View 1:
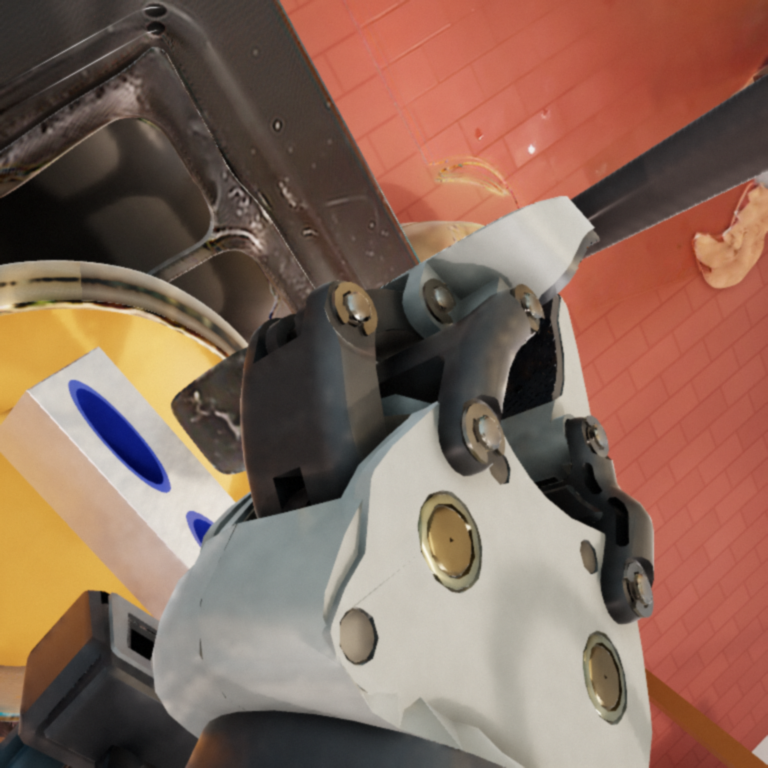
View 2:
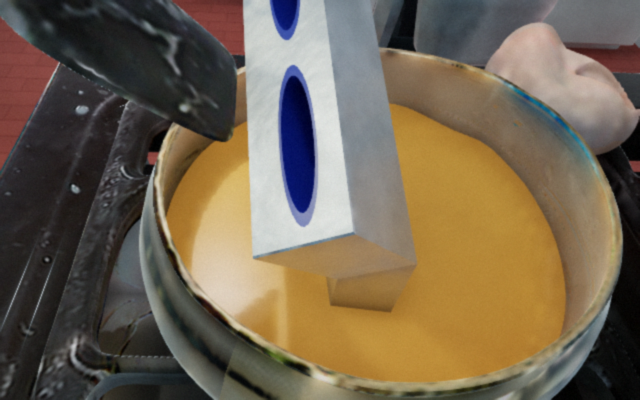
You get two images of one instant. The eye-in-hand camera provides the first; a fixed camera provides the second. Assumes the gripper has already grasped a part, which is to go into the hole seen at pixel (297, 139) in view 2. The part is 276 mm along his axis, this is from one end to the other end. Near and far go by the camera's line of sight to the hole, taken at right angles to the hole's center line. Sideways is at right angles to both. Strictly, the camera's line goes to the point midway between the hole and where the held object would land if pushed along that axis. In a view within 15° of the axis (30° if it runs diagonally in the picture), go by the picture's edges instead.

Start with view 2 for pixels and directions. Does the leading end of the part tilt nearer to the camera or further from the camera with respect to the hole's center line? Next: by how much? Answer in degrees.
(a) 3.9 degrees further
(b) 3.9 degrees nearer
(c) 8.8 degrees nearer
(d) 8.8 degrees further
c
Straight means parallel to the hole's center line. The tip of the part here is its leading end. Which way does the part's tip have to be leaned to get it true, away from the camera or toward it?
Away
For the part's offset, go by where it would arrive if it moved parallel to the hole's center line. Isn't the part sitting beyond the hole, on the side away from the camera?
Yes
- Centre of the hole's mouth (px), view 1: [120, 436]
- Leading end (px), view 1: [193, 442]
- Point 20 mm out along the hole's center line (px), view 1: [142, 417]
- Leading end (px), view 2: [236, 100]
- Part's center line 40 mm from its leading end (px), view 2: [112, 19]
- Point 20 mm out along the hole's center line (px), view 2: [254, 108]
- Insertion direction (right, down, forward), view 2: [0.49, 0.27, 0.83]
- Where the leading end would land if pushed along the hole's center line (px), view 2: [245, 107]
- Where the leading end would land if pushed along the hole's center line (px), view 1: [188, 446]
